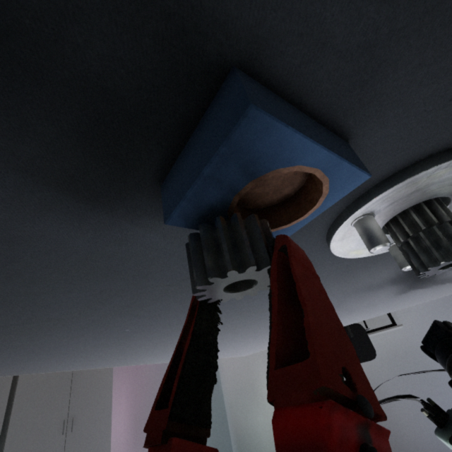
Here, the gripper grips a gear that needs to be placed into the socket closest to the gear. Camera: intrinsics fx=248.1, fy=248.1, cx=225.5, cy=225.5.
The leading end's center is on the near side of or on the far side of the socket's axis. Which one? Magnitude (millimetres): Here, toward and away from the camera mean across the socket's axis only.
far side, 7.0 mm
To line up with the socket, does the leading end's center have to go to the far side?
no
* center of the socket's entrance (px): (278, 205)
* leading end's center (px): (228, 238)
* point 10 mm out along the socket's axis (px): (285, 222)
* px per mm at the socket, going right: 2.2
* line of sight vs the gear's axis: 61°
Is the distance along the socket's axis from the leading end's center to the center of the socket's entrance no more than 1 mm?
no
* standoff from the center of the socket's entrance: 4.7 mm
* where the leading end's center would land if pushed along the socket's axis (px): (226, 230)
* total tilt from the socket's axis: 1°
